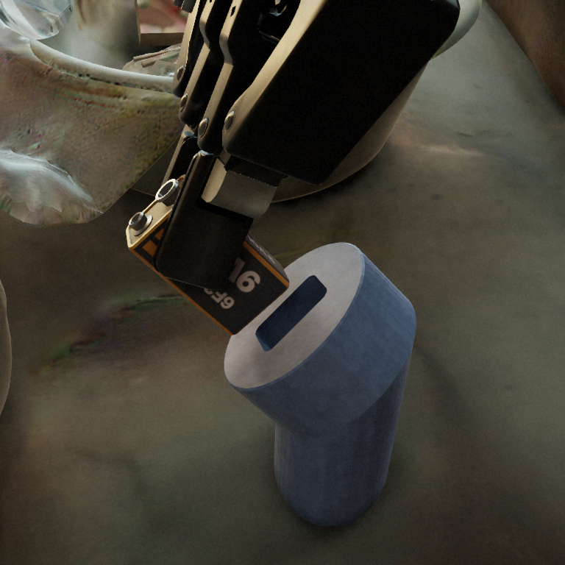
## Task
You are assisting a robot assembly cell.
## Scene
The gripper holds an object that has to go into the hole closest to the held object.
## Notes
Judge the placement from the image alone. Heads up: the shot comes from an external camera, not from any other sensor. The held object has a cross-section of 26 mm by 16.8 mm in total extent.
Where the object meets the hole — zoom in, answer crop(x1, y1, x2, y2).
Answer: crop(110, 140, 390, 420)
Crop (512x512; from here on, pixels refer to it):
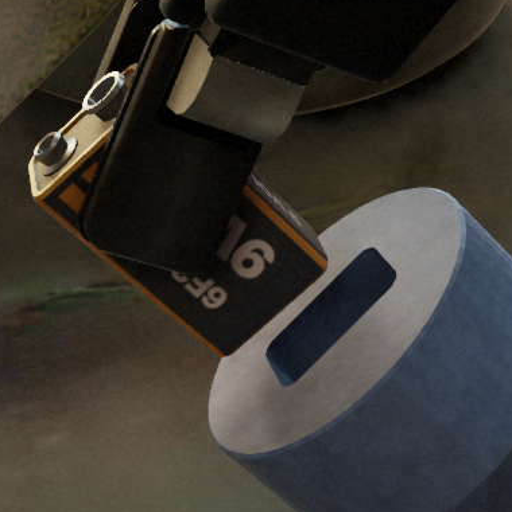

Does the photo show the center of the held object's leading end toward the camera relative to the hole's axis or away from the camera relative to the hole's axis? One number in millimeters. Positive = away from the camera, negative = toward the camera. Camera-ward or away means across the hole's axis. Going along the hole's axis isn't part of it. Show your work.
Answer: Leading end at [267, 292], hole at [329, 315]
Gap along the axis ≈ 9.4 mm
Pushed straight in, it lands at [303, 325]
Its miss has a component of 12.1 px away from the camera
Scale that way ≈ 2.43 px/mm
Offset = 12.1 / 2.43 = 5.0 mm
Final answer: 5.0

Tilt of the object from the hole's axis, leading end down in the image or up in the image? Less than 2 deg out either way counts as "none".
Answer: none

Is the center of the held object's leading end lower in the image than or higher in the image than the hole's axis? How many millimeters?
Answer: 4.4 mm lower

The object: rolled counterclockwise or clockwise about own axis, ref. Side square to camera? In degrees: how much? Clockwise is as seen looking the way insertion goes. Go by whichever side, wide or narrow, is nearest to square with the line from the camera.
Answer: 13 deg clockwise

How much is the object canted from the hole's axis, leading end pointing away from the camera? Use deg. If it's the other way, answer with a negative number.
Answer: 6

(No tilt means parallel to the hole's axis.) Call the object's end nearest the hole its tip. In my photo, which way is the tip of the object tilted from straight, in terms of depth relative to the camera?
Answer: Away from the camera

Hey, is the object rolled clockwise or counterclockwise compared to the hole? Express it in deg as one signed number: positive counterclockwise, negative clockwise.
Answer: -7

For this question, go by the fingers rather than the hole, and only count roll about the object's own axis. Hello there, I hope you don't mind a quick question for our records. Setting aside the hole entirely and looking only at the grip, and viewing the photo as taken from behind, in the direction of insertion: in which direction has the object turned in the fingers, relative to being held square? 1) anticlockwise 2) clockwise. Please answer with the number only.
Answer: 2

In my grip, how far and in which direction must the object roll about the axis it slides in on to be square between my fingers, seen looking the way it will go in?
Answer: 5° counterclockwise
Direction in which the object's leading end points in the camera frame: [0.63, 0.60, 0.50]
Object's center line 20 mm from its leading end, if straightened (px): [187, 220]
